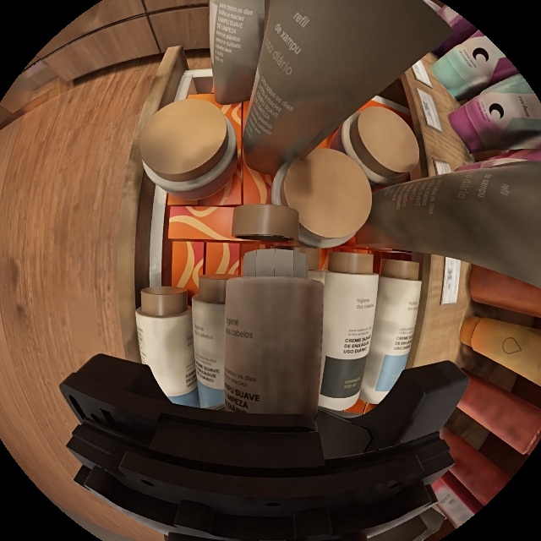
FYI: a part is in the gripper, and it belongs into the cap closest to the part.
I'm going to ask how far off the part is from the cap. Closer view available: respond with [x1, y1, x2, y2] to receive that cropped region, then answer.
[150, 170, 450, 470]
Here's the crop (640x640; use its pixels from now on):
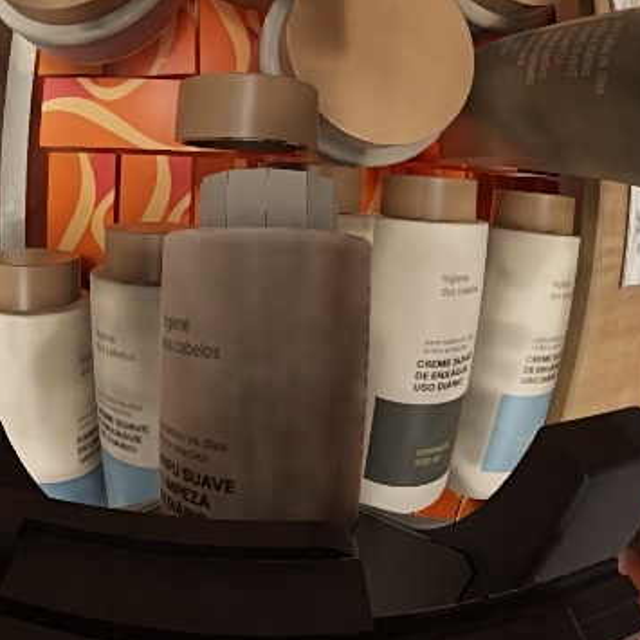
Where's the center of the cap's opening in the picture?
(245, 146)
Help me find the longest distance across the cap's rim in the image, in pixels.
128
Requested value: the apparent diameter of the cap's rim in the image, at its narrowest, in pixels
10
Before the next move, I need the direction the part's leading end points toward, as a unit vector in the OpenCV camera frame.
[0.03, -0.99, 0.16]
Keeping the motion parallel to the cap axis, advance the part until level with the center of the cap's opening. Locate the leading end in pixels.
(270, 143)
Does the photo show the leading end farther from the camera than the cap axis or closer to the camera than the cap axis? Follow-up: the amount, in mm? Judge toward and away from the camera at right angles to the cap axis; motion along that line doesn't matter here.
Hard to tell from this view: probably between 27 mm closer and 2 mm farther. I'd look again from closer, or from another side.
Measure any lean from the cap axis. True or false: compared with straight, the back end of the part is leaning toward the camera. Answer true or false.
true
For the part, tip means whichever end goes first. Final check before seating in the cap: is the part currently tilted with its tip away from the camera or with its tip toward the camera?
It is tilted with its tip 13° away from the camera.
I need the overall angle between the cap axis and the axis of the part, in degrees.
13
